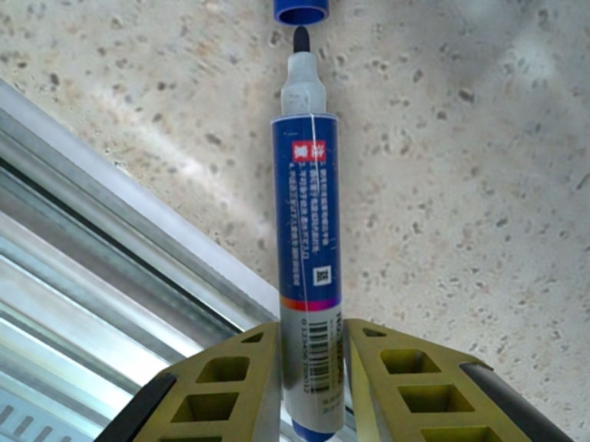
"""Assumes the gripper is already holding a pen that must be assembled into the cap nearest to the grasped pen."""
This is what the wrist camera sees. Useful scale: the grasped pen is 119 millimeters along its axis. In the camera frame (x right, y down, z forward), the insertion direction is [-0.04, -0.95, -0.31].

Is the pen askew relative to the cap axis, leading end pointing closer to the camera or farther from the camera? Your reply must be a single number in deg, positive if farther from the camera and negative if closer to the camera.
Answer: 10
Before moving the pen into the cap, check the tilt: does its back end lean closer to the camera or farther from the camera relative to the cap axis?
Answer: closer
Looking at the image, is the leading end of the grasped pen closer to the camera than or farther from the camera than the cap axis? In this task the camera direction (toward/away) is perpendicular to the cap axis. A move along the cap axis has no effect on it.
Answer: closer
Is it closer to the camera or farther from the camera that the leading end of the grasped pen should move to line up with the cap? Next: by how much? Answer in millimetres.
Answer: 5.0 mm farther
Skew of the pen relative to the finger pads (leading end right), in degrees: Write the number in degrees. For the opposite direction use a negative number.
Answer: 1
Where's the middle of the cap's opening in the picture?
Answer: (301, 16)
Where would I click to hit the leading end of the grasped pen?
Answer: (300, 25)
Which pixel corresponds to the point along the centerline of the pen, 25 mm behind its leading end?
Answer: (304, 124)
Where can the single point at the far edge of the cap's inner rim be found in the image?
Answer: (301, 24)
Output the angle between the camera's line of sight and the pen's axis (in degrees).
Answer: 64
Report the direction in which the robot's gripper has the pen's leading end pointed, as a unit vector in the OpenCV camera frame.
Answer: [-0.04, -0.99, -0.15]
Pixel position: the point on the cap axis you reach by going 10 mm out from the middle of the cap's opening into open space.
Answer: (302, 57)
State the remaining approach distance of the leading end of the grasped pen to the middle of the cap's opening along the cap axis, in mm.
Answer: 3.6 mm
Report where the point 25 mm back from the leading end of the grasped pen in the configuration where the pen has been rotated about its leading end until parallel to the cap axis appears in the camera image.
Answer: (303, 126)
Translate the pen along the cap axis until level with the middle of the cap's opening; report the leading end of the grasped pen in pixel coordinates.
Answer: (300, 9)
